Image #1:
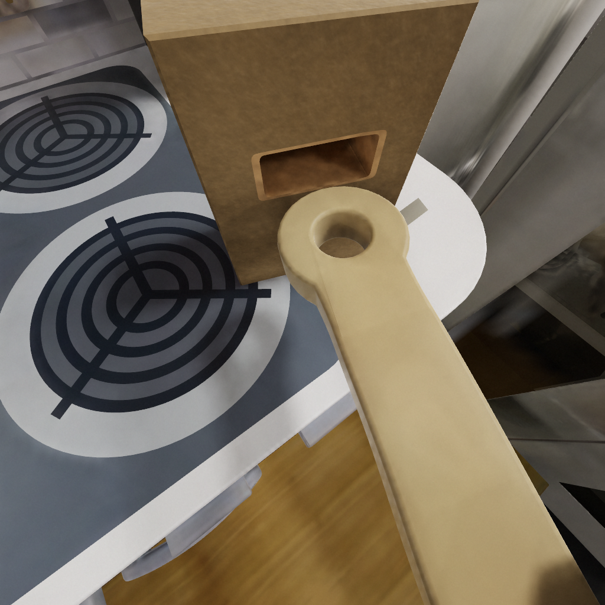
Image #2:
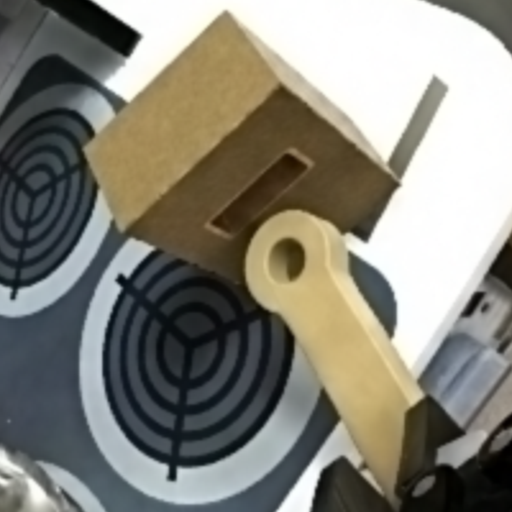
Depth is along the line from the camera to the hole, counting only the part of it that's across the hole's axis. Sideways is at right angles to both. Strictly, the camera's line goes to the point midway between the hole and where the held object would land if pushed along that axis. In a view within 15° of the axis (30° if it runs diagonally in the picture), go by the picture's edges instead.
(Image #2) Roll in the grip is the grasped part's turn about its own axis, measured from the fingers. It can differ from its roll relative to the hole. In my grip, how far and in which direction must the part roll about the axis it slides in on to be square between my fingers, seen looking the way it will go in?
4° clockwise

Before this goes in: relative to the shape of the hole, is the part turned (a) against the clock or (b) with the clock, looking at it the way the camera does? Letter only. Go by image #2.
a

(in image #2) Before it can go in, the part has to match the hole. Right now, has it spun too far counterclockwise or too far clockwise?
counterclockwise

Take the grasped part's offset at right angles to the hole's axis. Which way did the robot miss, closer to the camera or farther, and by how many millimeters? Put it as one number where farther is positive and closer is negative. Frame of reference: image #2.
+4 mm

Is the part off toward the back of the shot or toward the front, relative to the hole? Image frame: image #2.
Toward the back

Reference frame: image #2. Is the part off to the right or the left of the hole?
It's off to the left.
